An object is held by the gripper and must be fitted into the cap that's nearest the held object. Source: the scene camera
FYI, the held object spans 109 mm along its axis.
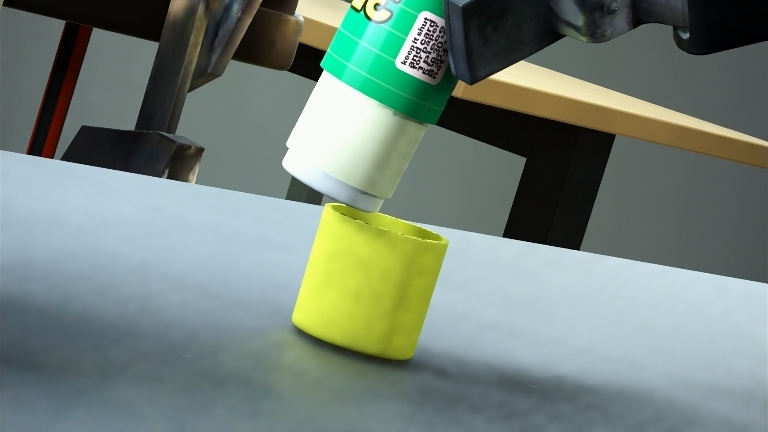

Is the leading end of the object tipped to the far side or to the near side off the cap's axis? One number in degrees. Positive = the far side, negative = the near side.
2
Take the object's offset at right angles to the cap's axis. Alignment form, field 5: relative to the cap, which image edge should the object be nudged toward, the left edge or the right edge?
Right edge
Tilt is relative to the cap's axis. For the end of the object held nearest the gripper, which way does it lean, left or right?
right
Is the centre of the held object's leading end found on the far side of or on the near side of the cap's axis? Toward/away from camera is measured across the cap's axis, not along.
near side
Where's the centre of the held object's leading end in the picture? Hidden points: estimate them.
[328, 189]
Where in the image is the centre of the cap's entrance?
[387, 222]
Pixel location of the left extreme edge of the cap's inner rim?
[330, 205]
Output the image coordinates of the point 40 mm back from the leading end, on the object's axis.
[409, 34]
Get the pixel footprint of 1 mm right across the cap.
4.3
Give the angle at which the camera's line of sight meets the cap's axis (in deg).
84 degrees
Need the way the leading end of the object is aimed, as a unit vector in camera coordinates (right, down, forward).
[-0.46, 0.88, 0.14]
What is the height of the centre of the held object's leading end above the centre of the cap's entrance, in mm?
4.7 mm
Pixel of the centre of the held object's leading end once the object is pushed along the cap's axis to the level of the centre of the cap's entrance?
[322, 208]
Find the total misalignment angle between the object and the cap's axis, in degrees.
11 degrees
